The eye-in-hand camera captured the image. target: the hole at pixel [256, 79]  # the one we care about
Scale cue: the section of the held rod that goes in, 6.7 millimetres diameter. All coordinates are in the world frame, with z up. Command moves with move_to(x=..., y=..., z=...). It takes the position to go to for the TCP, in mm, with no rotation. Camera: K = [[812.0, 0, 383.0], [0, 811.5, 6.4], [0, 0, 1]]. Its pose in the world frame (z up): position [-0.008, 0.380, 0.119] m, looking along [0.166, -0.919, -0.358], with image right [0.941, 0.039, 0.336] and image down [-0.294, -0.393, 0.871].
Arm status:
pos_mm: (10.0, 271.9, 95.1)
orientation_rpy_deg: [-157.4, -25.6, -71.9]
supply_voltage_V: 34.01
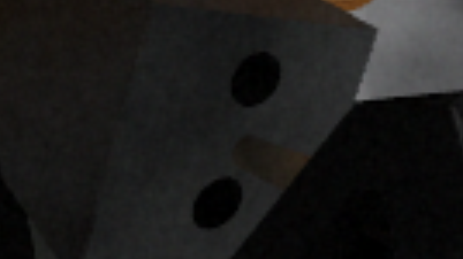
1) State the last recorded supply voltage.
34.01 V
